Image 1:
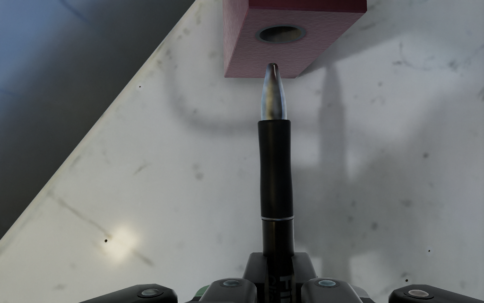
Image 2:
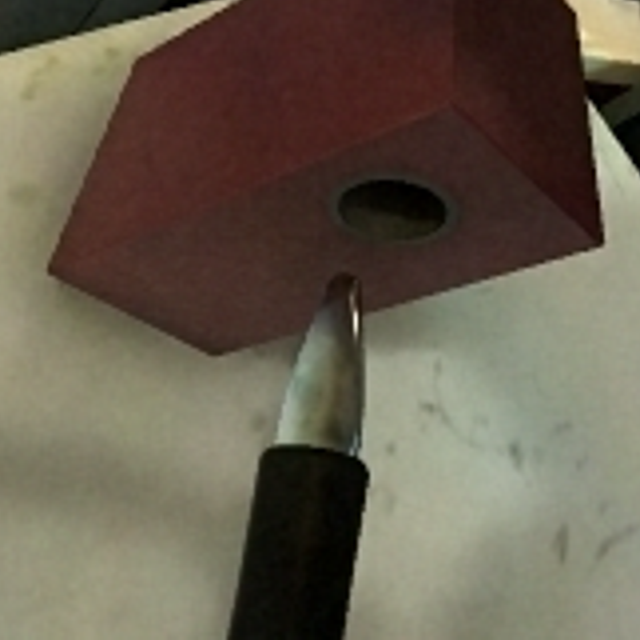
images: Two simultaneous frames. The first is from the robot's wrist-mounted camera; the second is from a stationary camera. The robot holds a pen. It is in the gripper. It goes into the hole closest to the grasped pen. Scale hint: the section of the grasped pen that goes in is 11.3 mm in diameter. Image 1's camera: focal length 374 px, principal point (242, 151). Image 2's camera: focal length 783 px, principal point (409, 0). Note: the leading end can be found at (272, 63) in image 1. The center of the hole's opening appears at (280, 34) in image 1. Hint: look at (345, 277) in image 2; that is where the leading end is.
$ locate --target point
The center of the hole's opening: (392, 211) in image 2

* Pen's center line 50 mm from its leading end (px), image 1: (278, 212)
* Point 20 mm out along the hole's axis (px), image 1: (282, 95)
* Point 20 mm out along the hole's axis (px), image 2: (376, 379)
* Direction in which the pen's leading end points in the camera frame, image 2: [0.10, -0.73, 0.68]
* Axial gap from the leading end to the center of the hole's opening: 8.3 mm
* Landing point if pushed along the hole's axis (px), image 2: (354, 214)
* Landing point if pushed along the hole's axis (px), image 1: (271, 39)

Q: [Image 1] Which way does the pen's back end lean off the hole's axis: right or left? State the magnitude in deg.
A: Right, 1°

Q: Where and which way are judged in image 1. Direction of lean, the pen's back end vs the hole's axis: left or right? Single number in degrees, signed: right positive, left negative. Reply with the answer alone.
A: 1

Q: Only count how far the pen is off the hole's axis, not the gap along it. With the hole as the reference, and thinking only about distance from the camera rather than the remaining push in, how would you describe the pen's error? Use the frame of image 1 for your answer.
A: Further from the camera than the target

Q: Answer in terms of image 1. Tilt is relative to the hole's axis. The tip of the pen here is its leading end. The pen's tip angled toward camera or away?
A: toward

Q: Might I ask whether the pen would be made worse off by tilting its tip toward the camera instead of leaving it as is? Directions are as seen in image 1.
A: Yes

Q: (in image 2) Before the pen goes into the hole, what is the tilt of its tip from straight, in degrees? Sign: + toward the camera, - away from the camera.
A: +4°

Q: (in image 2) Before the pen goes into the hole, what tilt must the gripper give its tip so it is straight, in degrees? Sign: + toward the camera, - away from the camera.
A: -4°

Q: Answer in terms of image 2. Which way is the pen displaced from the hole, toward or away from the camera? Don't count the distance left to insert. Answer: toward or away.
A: away

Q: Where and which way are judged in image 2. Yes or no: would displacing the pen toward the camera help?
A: Yes
